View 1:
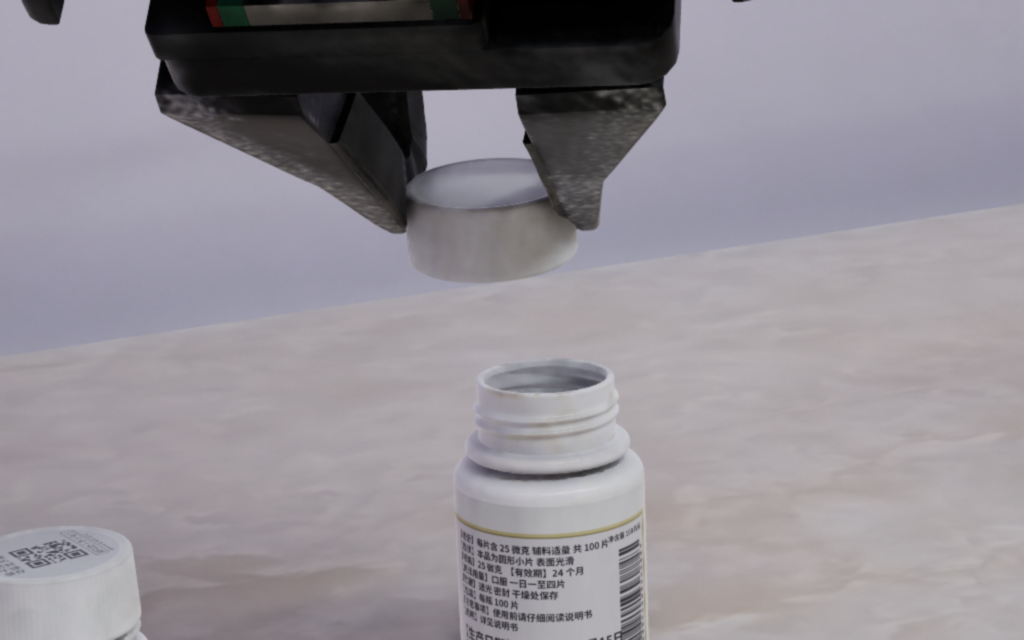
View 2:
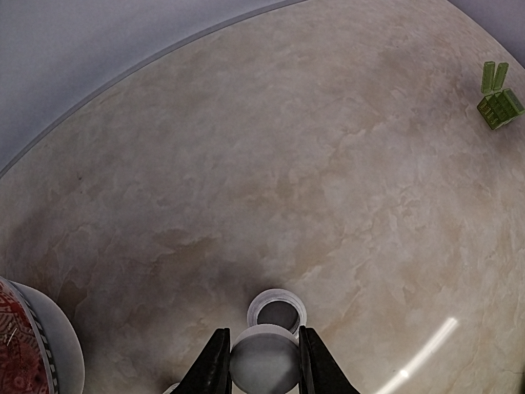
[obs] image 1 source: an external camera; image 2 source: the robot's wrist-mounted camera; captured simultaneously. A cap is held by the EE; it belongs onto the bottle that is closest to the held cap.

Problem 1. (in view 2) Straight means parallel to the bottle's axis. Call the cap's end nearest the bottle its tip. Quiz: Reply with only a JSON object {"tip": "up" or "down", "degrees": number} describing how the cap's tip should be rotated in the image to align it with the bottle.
{"tip": "down", "degrees": 7}
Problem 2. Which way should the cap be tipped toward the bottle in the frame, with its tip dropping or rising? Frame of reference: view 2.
dropping
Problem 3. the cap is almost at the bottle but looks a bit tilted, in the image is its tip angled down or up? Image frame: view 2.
its tip is angled up.
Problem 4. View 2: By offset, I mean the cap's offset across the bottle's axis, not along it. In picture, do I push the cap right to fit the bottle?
Yes
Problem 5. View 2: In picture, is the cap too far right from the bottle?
No
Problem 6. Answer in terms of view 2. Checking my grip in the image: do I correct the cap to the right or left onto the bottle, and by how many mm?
Right, 6 mm
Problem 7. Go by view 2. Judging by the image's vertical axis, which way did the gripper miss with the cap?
Down
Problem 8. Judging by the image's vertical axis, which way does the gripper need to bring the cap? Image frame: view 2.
Up
